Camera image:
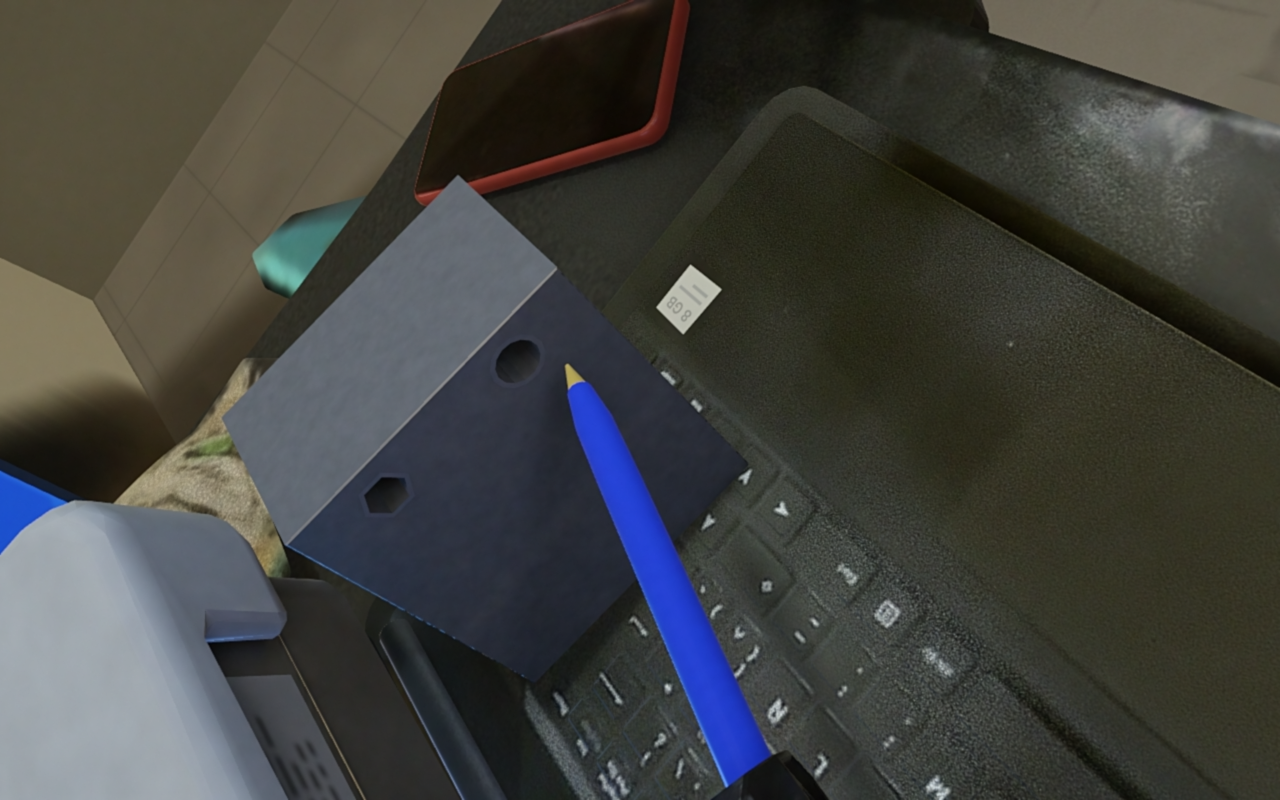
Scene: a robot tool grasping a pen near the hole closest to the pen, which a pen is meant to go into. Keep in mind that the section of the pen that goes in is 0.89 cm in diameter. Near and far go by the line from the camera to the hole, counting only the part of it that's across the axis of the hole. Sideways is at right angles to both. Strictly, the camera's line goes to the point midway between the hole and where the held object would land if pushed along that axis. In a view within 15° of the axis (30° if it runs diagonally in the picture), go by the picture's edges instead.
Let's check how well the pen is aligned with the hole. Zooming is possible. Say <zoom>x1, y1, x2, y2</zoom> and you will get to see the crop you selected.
<zoom>480, 260, 680, 460</zoom>
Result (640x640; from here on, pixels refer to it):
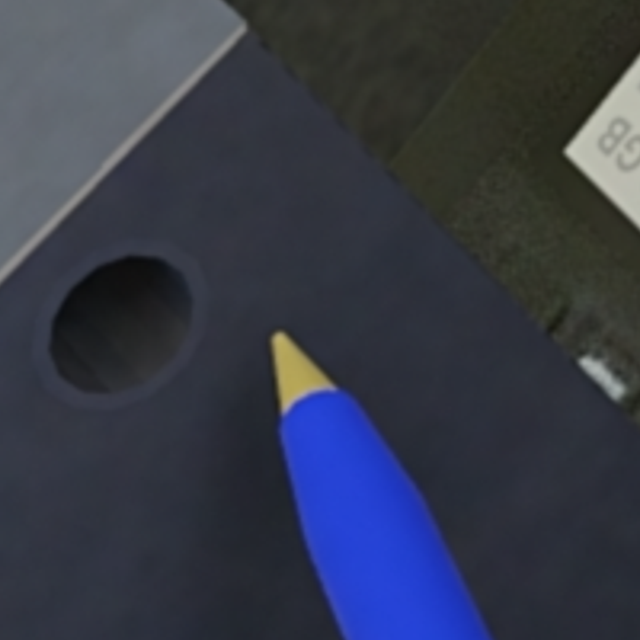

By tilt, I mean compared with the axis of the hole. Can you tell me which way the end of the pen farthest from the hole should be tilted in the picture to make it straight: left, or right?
Right

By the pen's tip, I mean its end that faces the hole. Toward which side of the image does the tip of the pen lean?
Right

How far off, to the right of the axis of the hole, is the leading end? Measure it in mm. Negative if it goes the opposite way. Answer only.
7.8

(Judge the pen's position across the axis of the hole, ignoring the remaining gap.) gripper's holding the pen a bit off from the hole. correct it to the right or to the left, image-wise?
to the left
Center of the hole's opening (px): [121, 325]
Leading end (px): [279, 338]
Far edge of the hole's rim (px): [163, 369]
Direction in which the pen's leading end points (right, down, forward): [-0.30, -0.61, 0.73]
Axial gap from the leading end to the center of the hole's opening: 10.3 mm
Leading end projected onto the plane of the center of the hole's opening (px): [215, 271]
